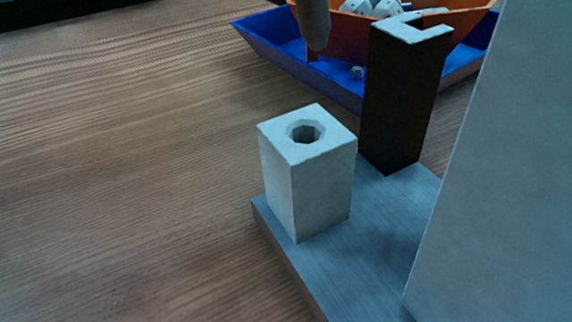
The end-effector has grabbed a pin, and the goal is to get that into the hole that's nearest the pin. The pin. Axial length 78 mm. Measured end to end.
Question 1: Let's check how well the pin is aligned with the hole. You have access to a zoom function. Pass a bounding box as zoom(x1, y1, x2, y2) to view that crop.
zoom(210, 0, 400, 190)
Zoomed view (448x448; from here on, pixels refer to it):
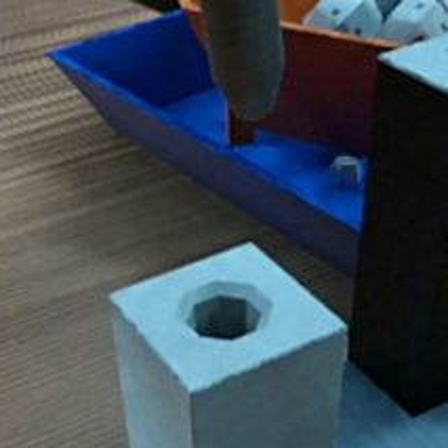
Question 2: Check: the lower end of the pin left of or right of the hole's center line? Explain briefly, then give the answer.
Bottom at [254, 113], hole at [223, 309]
Gap along the axis ≈ 28.2 mm
Pushed straight in, it lands at [253, 311]
Its miss has a component of 29.9 px right
Scale that way ≈ 7.36 px/mm
Offset = 29.9 / 7.36 = 4.1 mm
Answer: right
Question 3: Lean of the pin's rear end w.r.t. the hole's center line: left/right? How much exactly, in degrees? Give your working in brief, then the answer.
Bottom at [254, 113]
10 mm back along its center line: [241, 22]
If it were straight, that would be at [254, 21]
The difference has a component of 13.3 px left
At about 9.6 px/mm, that's 13.3 / 9.6 = 1.4 mm
Its rear end leans asin(1.4 / 10) = 8° that way, so its bottom points right
Answer: left, 8°
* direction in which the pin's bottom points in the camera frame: [0.19, 0.73, 0.65]
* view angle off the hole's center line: 52°
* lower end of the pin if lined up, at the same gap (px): [218, 111]
